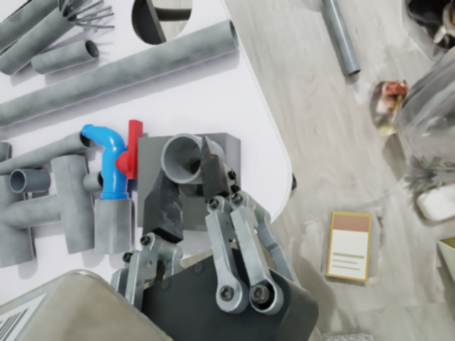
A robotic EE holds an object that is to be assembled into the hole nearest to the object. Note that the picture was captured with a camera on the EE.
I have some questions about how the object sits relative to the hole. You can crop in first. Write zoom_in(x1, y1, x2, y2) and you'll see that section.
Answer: zoom_in(140, 100, 280, 240)
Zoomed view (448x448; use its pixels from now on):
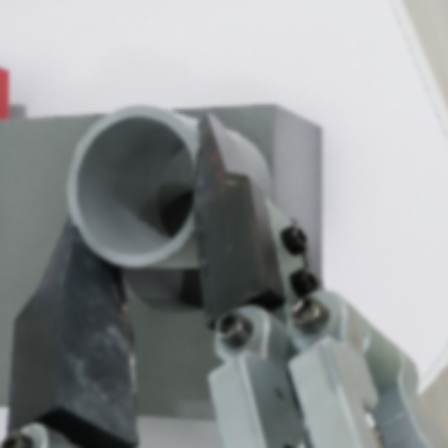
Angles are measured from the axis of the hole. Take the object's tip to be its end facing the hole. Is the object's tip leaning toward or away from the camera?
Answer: It's leaning toward the camera.
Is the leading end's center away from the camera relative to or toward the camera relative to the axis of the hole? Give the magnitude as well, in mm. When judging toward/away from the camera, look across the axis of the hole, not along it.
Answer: 13 mm toward
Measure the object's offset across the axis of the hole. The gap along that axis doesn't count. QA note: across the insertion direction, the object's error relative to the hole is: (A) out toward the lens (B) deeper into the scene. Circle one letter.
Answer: A
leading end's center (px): [209, 197]
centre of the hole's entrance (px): [176, 247]
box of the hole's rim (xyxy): [117, 181, 238, 314]
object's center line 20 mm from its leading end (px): [167, 191]
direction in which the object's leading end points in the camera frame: [0.39, 0.05, 0.92]
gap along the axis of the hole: 12 mm
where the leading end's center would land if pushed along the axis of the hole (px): [228, 200]
